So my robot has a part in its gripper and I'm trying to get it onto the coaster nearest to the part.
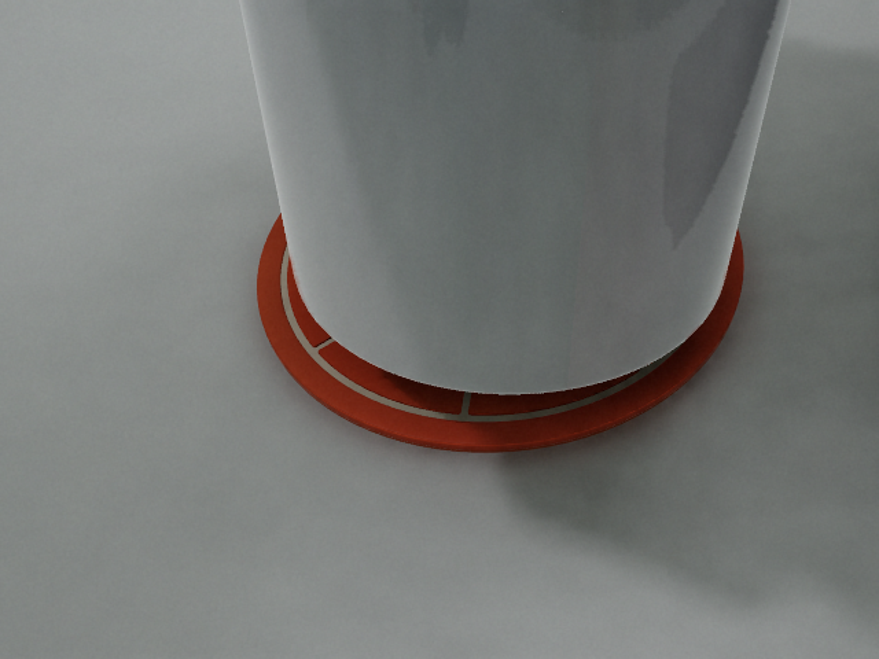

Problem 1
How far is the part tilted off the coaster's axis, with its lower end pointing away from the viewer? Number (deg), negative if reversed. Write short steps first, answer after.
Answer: Lower end at (505, 254)
30 mm back along its center line: (507, 104)
If it were straight, that would be at (496, 119)
The difference has a component of 15.2 px away from the viewer
At about 3.55 px/mm, that's 15.2 / 3.55 = 4.3 mm
Its top leans asin(4.3 / 30) = 8° that way, so its lower end points toward the viewer
Answer: -8

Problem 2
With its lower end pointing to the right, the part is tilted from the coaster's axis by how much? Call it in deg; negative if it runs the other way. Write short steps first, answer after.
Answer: Lower end at (505, 254)
30 mm back along its center line: (507, 104)
If it were straight, that would be at (496, 119)
The difference has a component of 12.5 px to the right
At about 6.15 px/mm, that's 12.5 / 6.15 = 2.0 mm
Its top leans asin(2.0 / 30) = 4° that way, so its lower end points to the left
Answer: -4

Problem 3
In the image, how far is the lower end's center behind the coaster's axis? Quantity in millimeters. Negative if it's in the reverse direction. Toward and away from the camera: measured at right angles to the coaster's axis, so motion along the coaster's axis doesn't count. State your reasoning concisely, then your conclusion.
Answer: Lower end at (505, 254), coaster at (492, 244)
Gap along the axis ≈ 10.0 mm
Pushed straight on, it lands at (508, 291)
Its miss has a component of 48.1 px toward the viewer
Scale that way ≈ 3.46 px/mm
Offset = 48.1 / 3.46 = 13.9 mm
Answer: -13.9
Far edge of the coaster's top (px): (483, 106)
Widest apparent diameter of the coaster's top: 488 px
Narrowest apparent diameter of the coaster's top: 336 px
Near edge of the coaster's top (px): (506, 445)
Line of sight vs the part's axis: 55°
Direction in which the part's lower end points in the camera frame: [0.04, 0.76, 0.64]
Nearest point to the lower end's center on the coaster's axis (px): (489, 207)
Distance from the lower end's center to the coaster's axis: 14.1 mm
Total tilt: 9°
